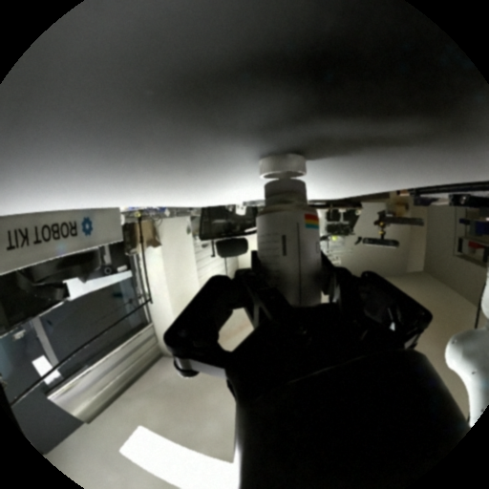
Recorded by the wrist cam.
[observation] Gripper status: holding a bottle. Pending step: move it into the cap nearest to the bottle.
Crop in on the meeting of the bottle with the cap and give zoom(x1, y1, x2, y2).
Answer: zoom(170, 130, 350, 310)
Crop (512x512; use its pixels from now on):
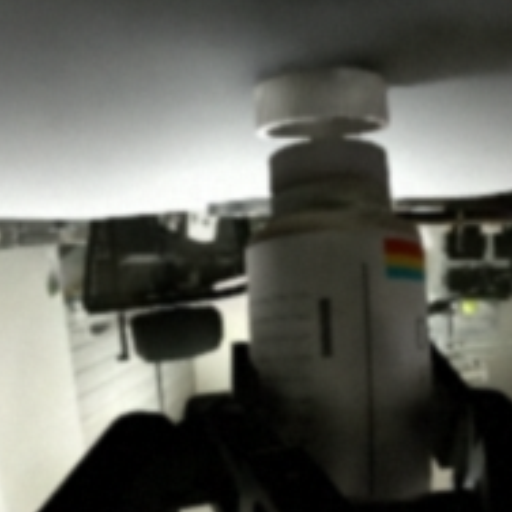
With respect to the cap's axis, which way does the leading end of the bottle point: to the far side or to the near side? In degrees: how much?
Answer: far side, 13°
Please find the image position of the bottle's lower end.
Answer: (327, 159)
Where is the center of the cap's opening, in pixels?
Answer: (322, 129)
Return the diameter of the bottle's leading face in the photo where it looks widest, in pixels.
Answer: 119 px
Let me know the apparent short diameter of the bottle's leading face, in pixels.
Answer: 39 px
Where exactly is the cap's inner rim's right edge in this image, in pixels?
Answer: (381, 127)
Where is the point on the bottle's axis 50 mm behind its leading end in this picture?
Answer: (339, 330)
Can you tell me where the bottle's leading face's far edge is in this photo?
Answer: (329, 176)
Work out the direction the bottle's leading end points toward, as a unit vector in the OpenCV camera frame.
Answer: [-0.03, -1.00, 0.06]
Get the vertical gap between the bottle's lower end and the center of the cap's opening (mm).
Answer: 9.3 mm
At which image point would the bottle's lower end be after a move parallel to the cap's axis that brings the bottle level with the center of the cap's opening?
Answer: (325, 128)
